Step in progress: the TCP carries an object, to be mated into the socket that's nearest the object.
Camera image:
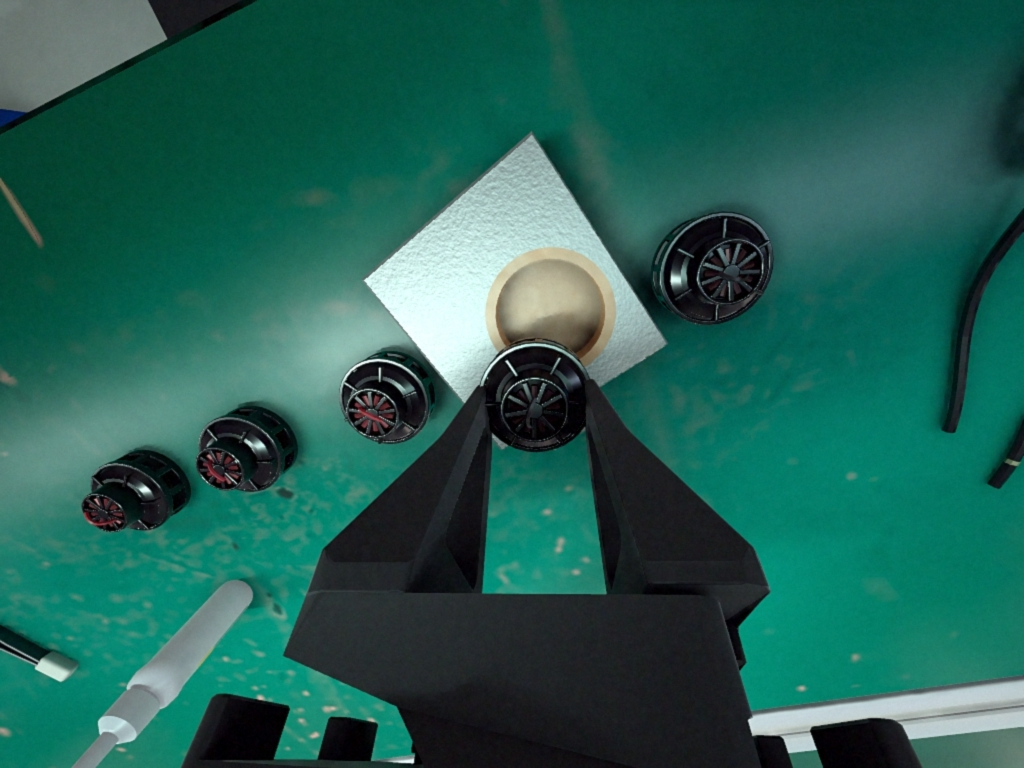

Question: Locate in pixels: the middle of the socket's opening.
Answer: (549, 315)
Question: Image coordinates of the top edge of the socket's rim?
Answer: (551, 258)
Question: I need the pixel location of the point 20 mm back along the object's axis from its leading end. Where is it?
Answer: (535, 404)
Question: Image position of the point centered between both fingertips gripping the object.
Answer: (536, 393)
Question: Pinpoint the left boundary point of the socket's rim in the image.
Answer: (495, 315)
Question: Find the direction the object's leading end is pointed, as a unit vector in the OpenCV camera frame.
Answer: [0.07, -0.25, 0.96]
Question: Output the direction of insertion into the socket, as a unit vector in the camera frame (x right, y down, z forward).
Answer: [0.07, -0.33, 0.94]
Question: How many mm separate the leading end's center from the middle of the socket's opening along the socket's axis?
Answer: Unclear when looking along the axis: roughly 0 to 9 mm. A look from the side would help.
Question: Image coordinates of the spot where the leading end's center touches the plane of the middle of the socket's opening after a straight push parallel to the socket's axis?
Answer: (536, 385)
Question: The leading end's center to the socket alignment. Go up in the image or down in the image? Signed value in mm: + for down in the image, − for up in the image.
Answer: -26.4
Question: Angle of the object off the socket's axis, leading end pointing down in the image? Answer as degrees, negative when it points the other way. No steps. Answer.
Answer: 4
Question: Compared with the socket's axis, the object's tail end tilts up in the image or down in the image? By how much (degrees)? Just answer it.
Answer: 4 deg up
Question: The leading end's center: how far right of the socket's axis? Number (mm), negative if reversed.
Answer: -4.4
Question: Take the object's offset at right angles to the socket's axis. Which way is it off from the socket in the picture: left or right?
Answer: Left
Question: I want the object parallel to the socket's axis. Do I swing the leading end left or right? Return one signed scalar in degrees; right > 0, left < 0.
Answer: 0
